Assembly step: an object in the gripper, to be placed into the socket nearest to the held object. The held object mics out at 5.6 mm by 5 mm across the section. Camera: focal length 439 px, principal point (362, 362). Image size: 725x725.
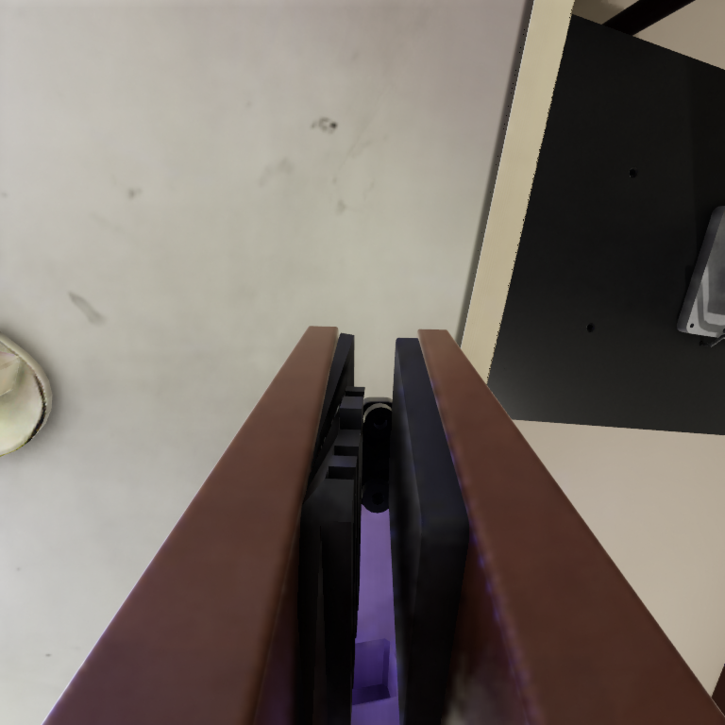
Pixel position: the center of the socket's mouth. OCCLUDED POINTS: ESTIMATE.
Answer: (365, 670)
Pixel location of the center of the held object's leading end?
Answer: (375, 505)
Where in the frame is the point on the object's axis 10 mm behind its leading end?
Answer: (377, 446)
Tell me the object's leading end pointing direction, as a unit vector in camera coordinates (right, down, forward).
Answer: [-0.03, 0.98, 0.20]
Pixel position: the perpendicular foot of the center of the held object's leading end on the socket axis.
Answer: (371, 518)
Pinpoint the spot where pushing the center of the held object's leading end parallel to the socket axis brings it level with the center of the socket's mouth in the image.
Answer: (369, 651)
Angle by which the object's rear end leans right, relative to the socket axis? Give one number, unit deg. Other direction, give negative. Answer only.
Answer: 0
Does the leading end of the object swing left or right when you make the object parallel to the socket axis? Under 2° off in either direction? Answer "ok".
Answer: ok
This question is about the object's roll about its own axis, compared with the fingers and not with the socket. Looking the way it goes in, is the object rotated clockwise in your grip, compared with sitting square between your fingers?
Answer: No
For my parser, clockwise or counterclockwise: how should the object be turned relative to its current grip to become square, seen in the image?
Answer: clockwise
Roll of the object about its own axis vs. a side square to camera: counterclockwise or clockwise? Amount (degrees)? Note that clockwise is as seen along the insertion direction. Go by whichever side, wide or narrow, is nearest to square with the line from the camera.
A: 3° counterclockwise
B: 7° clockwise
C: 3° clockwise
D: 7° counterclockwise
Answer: D
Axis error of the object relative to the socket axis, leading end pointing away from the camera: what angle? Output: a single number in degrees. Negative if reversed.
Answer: -3
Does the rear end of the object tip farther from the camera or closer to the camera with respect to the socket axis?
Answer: farther
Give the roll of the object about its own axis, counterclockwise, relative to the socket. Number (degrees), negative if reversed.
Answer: -9
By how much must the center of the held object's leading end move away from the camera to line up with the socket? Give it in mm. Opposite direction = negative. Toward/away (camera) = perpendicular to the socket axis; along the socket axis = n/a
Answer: -3.5
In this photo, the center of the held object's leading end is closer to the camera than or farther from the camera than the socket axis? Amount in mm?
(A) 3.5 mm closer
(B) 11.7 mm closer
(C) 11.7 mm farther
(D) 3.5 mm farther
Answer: D
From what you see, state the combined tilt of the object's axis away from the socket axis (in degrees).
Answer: 3
